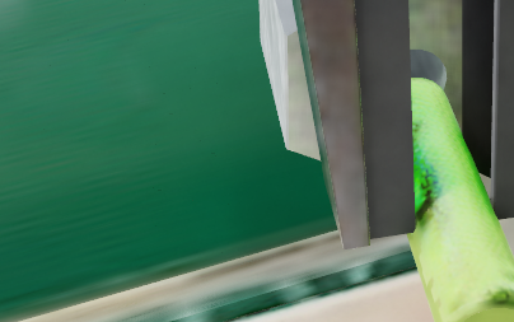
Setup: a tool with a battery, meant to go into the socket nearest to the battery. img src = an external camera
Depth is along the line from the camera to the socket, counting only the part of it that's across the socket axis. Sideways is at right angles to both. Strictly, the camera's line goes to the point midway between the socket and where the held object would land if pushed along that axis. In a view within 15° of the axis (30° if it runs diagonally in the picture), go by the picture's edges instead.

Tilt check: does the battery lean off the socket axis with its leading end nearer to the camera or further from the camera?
Nearer
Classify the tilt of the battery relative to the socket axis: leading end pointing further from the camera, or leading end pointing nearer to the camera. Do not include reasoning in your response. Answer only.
Nearer
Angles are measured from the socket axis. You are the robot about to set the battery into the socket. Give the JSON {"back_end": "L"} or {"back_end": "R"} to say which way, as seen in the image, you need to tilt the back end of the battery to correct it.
{"back_end": "R"}
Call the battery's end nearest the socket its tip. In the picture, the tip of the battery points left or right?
right
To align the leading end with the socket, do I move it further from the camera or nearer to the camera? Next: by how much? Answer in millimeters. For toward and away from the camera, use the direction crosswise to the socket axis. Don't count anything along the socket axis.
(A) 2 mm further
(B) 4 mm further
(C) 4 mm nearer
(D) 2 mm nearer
C
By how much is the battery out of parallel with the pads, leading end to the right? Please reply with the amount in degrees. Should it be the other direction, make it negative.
0
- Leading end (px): (407, 106)
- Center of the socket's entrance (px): (406, 83)
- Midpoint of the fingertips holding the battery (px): (440, 185)
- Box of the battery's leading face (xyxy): [368, 75, 446, 135]
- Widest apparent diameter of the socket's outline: 83 px
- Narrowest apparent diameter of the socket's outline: 64 px
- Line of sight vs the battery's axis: 42°
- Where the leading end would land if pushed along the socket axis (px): (405, 101)
